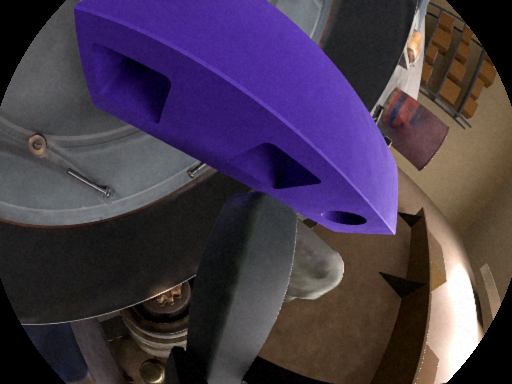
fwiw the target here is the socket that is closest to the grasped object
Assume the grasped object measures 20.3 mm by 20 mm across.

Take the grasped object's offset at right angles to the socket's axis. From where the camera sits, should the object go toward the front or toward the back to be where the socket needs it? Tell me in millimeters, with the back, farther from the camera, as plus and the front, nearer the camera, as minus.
-6.9 mm
